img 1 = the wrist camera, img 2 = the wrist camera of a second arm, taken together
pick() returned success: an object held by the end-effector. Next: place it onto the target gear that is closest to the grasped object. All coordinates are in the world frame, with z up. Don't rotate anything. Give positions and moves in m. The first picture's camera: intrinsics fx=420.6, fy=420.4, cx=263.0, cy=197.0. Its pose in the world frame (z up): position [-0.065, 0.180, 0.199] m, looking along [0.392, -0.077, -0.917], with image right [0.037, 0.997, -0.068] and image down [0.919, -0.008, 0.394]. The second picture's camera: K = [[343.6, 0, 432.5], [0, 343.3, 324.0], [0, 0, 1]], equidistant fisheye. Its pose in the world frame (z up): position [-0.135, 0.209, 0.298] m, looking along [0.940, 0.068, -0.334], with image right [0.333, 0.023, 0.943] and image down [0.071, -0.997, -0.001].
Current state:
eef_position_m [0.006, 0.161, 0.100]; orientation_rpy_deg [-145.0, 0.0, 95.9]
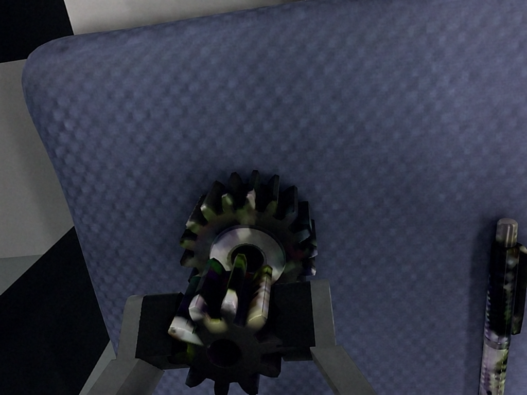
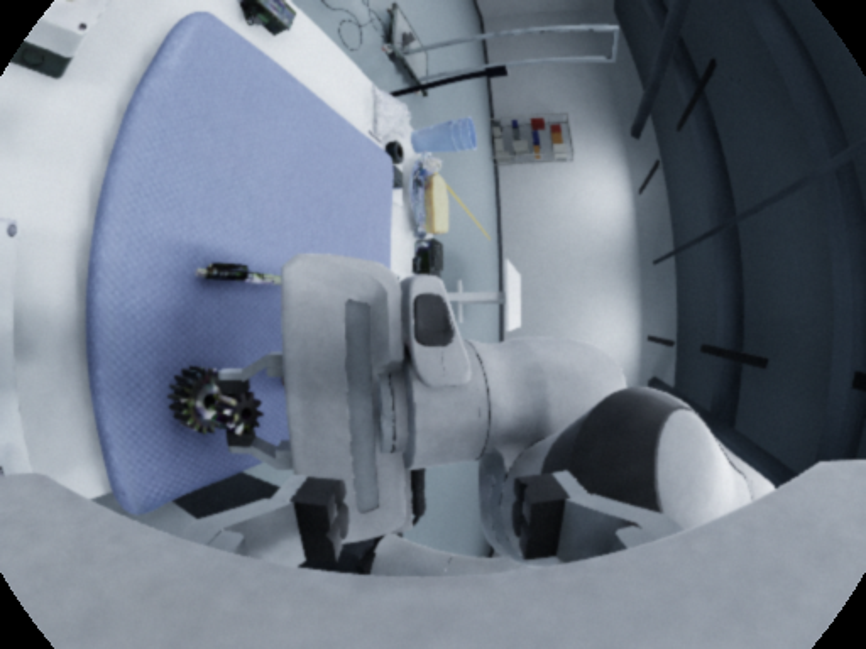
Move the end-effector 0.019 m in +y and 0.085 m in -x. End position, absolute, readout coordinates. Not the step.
[-0.079, 0.180, 0.100]
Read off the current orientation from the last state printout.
[-145.0, 0.0, 95.9]
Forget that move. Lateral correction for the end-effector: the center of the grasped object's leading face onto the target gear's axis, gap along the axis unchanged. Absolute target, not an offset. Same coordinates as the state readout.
[0.008, 0.161, 0.100]
